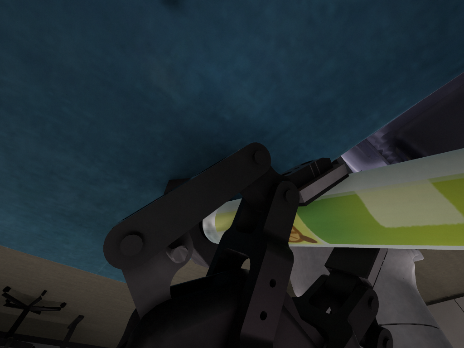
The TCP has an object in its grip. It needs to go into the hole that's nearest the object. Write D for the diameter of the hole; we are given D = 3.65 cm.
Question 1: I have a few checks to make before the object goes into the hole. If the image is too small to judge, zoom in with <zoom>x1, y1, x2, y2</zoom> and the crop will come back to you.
<zoom>120, 118, 350, 348</zoom>
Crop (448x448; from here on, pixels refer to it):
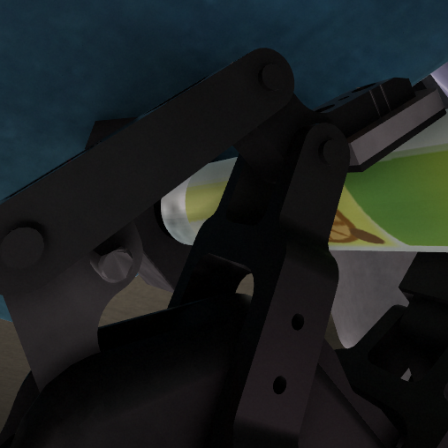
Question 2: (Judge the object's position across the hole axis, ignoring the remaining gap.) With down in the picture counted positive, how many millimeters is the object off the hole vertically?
0.9 mm
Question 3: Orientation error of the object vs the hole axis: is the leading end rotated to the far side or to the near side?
Near side
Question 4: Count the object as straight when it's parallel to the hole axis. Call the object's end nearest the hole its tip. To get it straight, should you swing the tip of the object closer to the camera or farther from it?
farther
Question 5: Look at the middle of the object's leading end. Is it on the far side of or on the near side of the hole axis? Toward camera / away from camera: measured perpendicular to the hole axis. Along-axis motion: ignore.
Near side
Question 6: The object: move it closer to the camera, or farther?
Farther
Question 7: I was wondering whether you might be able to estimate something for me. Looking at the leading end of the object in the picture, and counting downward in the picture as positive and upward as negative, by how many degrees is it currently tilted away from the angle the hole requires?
+3°
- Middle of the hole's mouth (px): (184, 204)
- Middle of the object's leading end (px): (189, 206)
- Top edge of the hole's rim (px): (184, 169)
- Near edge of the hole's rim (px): (153, 204)
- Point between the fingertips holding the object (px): (445, 159)
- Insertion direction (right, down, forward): [-0.60, 0.19, 0.78]
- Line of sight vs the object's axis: 36 degrees
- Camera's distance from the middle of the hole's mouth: 21.7 cm
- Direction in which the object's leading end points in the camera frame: [-0.64, 0.24, 0.73]
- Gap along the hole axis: 17.8 mm
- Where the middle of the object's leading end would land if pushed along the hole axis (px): (171, 206)
